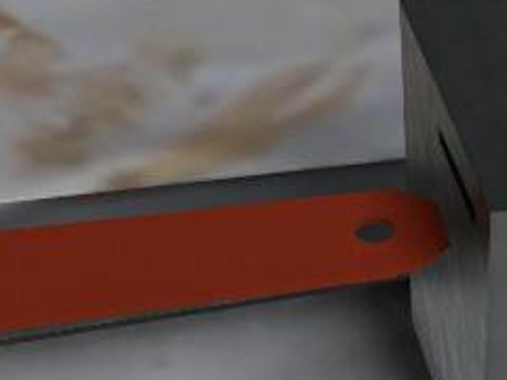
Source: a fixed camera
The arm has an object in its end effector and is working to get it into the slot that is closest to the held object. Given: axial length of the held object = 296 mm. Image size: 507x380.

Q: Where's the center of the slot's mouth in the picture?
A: [456, 175]
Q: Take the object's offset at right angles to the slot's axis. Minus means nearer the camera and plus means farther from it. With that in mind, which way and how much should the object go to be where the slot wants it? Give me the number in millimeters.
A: -3 mm
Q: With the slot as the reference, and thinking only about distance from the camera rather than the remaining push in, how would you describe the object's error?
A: Further from the camera than the target
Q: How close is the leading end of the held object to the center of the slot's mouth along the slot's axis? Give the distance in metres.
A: 0.002 m
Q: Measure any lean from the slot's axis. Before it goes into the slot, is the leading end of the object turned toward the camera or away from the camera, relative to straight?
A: toward
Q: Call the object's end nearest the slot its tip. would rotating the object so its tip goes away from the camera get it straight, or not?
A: yes
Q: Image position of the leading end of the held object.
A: [443, 224]
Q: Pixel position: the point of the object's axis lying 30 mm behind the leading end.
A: [125, 262]
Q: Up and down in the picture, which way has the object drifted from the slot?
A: Down
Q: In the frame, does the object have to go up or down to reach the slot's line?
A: It has to go up in the frame.
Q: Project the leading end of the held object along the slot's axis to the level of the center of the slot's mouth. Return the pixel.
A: [459, 222]
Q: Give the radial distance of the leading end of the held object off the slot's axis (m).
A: 0.006 m
